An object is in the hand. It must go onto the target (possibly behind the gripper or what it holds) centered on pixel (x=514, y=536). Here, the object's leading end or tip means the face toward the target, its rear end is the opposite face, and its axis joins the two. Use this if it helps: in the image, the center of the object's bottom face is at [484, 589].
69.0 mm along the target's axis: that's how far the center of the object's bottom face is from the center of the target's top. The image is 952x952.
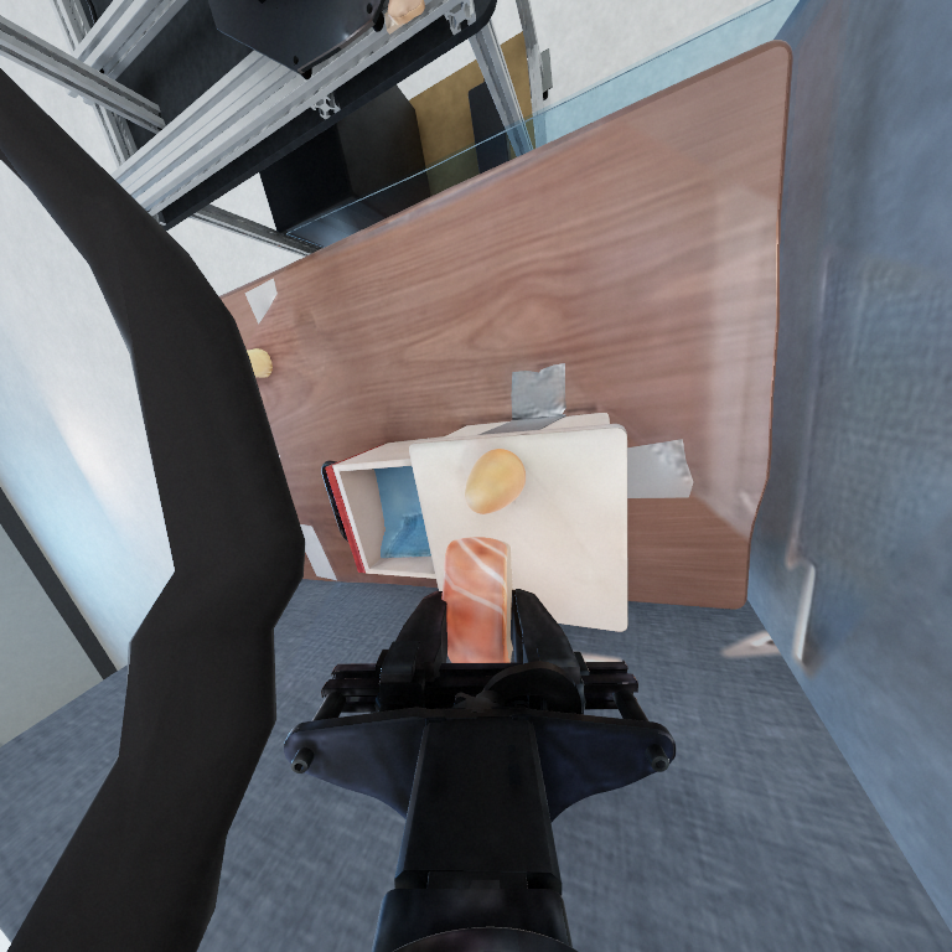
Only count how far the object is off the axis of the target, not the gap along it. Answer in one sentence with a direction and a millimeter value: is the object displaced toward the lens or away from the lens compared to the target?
It is displaced 8 mm toward the lens.

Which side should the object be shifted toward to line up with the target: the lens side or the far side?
the far side

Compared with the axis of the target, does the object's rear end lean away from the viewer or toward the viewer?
toward

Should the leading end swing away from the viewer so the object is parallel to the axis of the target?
no
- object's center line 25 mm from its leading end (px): [471, 611]
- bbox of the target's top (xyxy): [405, 425, 629, 634]
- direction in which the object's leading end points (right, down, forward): [0.25, -0.02, 0.97]
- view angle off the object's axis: 24 degrees
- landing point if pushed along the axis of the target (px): [516, 526]
